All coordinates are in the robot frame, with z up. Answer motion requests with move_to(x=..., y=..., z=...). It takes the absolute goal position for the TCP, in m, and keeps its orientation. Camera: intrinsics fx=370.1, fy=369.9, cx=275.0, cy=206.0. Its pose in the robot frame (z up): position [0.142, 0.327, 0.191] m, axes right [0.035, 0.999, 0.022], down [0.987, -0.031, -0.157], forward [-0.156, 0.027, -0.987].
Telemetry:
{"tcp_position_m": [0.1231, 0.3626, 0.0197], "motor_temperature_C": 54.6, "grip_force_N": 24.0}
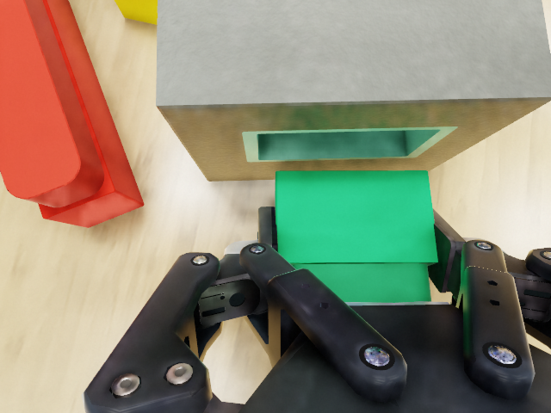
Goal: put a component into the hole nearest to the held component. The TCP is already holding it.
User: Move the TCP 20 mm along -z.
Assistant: move_to(x=0.1231, y=0.3626, z=-0.0003)
